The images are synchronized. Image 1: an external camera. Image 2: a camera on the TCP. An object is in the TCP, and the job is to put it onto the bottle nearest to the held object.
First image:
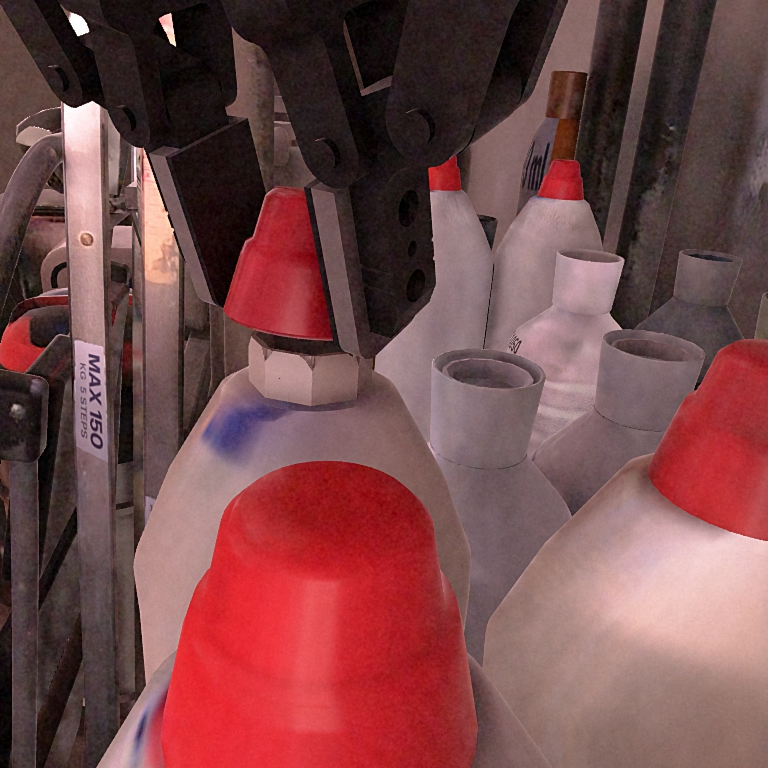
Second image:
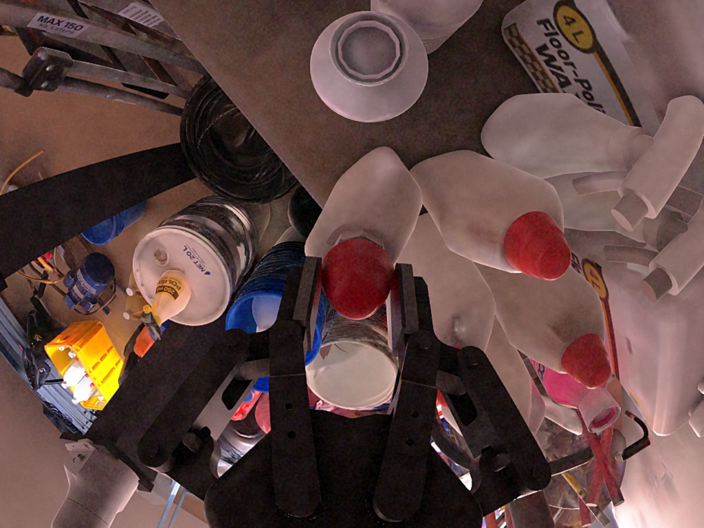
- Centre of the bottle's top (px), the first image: (312,335)
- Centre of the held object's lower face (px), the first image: (302,320)
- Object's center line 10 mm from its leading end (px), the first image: (307,276)
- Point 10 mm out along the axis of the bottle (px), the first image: (313,293)
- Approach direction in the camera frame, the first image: [-0.07, 0.92, 0.38]
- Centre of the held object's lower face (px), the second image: (357,274)
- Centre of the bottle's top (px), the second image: (357,263)
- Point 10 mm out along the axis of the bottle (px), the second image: (357,272)
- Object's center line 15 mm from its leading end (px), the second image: (356,286)
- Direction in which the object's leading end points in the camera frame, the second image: [0.03, -0.31, 0.95]
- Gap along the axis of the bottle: 0.0045 m
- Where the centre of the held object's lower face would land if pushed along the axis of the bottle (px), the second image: (357,270)
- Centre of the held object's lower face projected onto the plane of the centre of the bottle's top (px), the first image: (302,339)
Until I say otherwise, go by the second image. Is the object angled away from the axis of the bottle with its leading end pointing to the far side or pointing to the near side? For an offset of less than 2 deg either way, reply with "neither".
Far side
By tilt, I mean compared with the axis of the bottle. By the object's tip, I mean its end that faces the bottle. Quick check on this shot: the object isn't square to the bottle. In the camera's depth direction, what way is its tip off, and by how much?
Away from the camera, 6°
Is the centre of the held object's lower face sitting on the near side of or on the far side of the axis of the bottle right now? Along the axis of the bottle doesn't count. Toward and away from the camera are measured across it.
Far side
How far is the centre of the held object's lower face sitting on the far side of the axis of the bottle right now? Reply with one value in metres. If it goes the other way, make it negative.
0.0037
